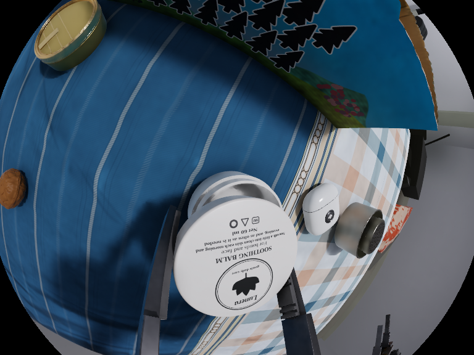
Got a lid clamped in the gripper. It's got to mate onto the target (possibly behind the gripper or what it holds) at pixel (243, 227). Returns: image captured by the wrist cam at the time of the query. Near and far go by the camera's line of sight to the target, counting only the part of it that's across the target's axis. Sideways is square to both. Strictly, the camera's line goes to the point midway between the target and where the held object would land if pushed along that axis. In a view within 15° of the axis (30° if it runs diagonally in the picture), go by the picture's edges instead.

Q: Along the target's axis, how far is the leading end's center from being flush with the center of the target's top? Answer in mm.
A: 22 mm
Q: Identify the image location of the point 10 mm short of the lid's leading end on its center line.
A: (244, 264)
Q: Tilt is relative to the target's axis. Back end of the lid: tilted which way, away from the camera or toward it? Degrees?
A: Toward the camera, 6°
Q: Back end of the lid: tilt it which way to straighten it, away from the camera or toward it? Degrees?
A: Away from the camera, 6°
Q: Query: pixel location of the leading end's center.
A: (235, 257)
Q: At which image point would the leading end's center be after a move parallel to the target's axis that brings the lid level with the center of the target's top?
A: (224, 238)
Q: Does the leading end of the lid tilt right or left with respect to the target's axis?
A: left
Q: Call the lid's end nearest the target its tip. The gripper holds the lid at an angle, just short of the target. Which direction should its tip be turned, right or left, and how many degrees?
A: Right, 9 degrees
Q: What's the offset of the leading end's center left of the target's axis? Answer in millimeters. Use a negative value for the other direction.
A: 14
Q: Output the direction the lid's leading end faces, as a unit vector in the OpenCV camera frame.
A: [-0.41, 0.01, 0.91]
